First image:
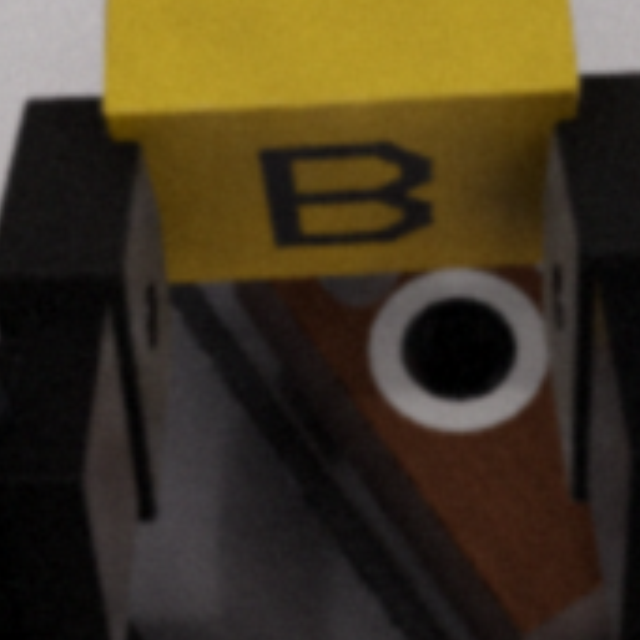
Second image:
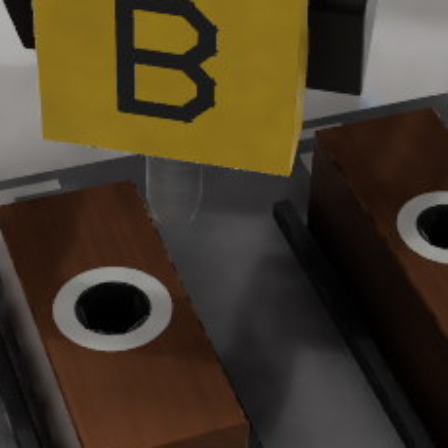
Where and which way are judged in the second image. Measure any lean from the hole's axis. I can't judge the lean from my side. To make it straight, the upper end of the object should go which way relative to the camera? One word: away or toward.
toward

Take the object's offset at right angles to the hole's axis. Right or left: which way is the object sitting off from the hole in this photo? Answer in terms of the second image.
right

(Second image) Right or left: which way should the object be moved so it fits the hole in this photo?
left
